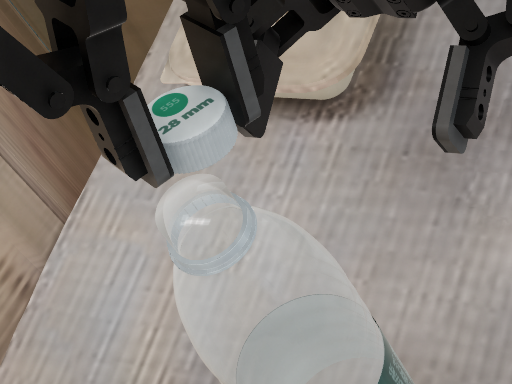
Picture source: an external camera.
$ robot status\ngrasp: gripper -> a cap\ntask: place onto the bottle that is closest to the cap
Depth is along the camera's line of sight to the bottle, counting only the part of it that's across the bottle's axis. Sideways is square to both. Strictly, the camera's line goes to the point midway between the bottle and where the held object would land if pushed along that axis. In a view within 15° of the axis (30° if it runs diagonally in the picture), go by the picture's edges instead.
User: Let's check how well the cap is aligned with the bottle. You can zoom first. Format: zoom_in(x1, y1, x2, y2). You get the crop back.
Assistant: zoom_in(60, 40, 340, 320)
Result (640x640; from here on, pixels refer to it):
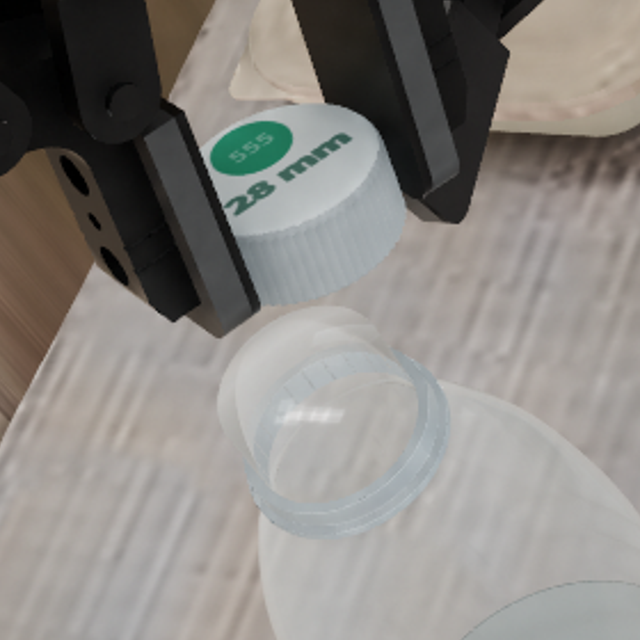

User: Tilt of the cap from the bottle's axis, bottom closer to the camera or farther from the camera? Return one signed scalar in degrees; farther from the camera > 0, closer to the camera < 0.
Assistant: -6

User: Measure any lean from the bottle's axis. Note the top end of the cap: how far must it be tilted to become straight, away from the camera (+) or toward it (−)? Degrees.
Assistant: -6°

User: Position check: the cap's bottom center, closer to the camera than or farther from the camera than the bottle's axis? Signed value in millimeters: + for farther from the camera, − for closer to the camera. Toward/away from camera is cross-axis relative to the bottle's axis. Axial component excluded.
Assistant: 17.6

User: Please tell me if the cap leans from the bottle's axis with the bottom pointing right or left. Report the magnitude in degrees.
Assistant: 12 degrees left
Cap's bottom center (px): (303, 235)
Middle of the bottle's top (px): (300, 380)
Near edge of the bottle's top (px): (339, 436)
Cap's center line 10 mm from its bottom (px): (284, 182)
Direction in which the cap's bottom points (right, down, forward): [0.24, 0.73, 0.64]
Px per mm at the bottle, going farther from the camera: 5.1
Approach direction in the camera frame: [0.37, 0.56, 0.74]
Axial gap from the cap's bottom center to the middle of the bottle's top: 5.7 mm
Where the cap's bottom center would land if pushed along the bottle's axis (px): (319, 259)
